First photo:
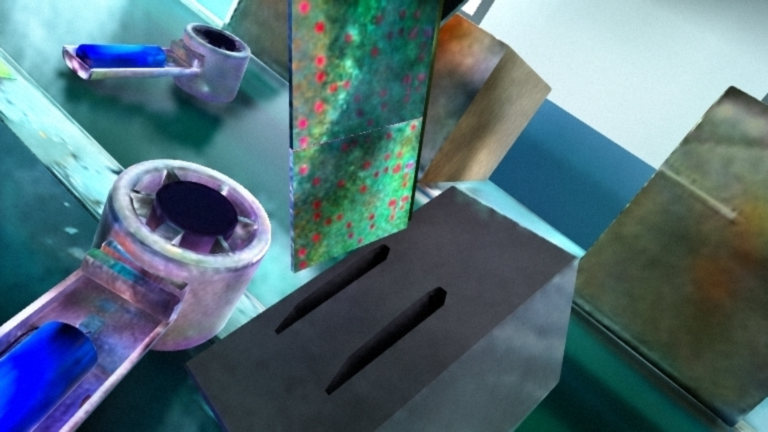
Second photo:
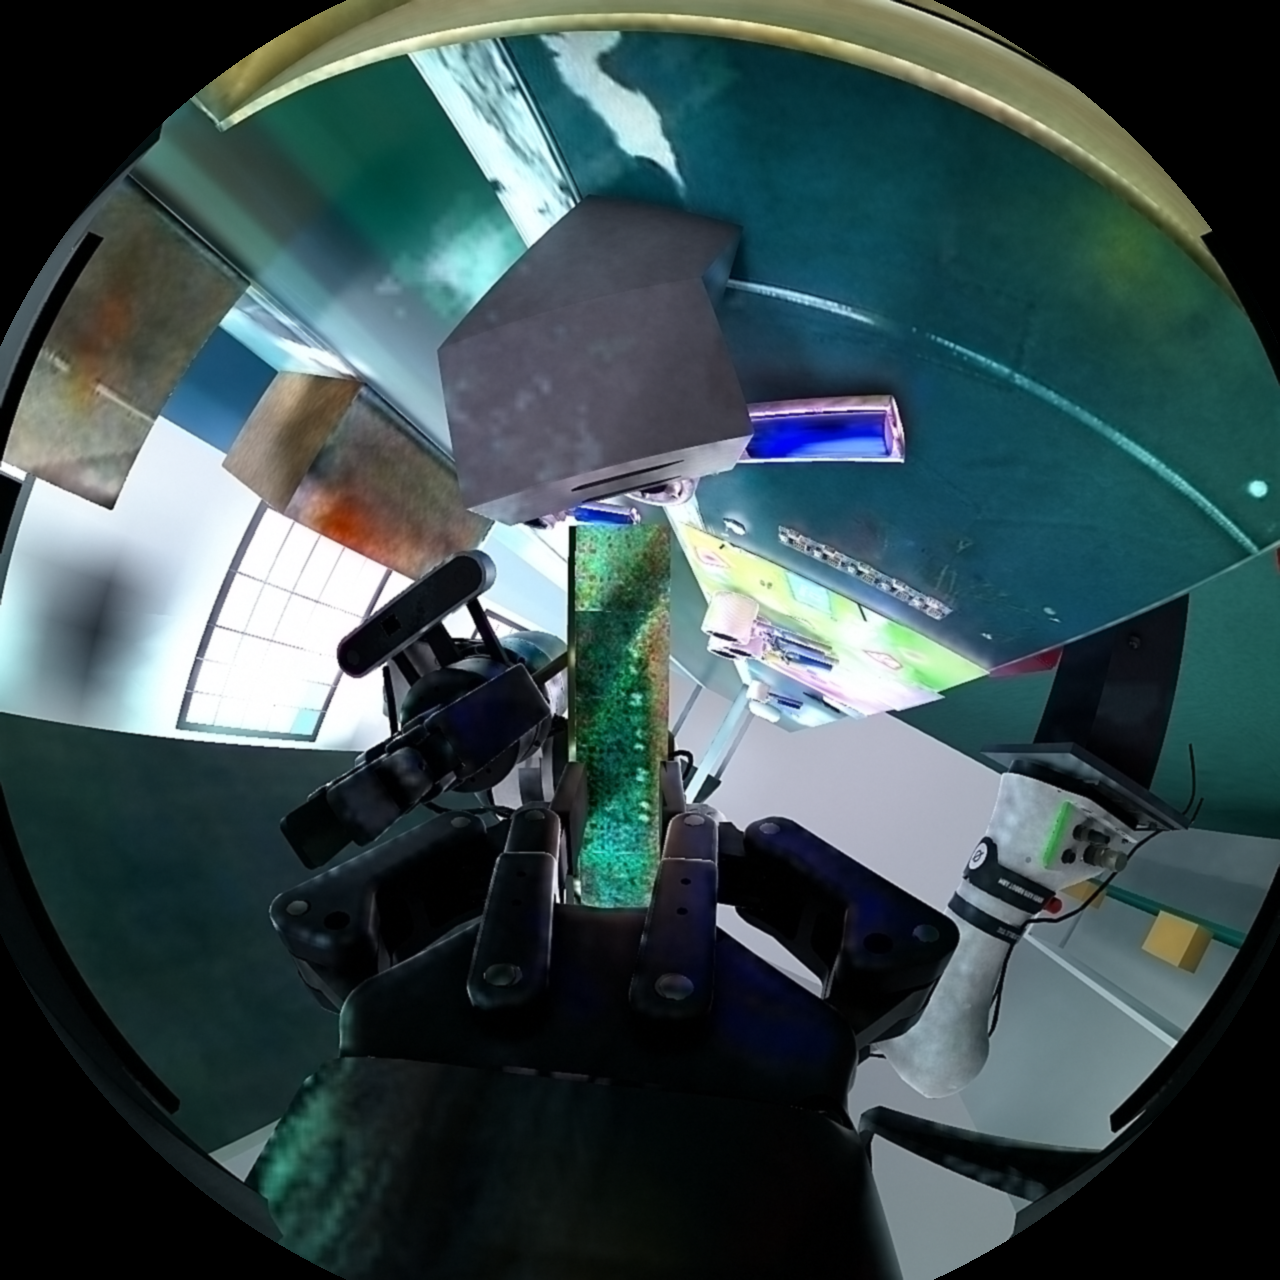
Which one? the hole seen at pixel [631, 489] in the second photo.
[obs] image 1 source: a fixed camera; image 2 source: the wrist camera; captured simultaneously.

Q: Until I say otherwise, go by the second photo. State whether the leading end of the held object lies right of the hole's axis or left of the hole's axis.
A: Left
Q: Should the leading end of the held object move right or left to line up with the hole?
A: Right
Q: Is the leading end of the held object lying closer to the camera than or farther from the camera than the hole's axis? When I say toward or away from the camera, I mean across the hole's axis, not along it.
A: Closer
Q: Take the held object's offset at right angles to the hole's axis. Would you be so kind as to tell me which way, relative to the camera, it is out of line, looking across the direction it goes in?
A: Toward the camera
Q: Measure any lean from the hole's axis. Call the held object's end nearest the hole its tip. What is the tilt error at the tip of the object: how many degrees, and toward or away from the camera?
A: 3° away from the camera
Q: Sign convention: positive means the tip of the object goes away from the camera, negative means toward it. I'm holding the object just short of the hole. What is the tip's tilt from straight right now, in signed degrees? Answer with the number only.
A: 3
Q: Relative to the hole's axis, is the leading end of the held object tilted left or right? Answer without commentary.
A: Right
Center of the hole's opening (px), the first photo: [333, 285]
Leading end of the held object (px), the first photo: [354, 242]
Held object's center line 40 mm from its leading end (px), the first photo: [367, 69]
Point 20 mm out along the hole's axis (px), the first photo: [315, 224]
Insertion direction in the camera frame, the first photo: [0.13, 0.74, 0.66]
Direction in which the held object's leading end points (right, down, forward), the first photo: [-0.09, 0.82, 0.57]
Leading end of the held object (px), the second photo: [619, 525]
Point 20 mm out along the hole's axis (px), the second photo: [645, 545]
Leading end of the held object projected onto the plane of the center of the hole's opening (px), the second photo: [611, 492]
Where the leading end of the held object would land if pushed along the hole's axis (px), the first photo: [362, 276]
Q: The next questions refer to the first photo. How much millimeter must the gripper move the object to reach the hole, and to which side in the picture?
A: 7 mm to the left
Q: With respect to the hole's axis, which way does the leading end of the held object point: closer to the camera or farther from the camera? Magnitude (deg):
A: Closer, 4 degrees
